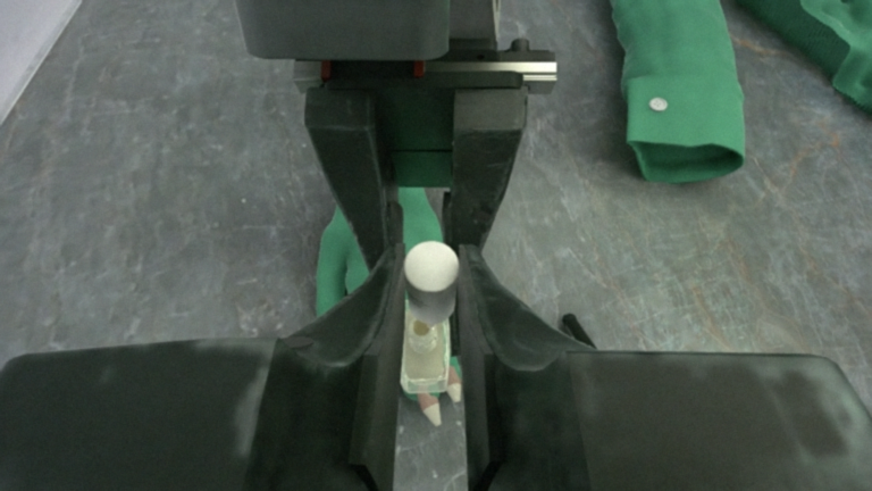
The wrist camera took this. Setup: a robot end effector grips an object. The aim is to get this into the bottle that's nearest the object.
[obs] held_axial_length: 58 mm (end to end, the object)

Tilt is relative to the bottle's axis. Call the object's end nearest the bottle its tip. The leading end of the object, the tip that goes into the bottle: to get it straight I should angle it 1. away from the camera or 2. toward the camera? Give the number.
2
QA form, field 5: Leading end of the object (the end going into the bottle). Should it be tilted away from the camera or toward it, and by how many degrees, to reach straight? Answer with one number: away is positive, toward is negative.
-4°
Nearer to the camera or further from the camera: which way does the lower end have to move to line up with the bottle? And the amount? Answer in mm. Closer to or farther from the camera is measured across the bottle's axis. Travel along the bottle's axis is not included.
0 mm
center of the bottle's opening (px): (421, 326)
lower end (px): (432, 324)
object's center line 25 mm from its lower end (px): (431, 303)
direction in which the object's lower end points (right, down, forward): [0.00, 0.43, 0.90]
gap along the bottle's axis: 2 mm
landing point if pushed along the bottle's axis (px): (432, 326)
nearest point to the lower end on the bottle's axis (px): (421, 324)
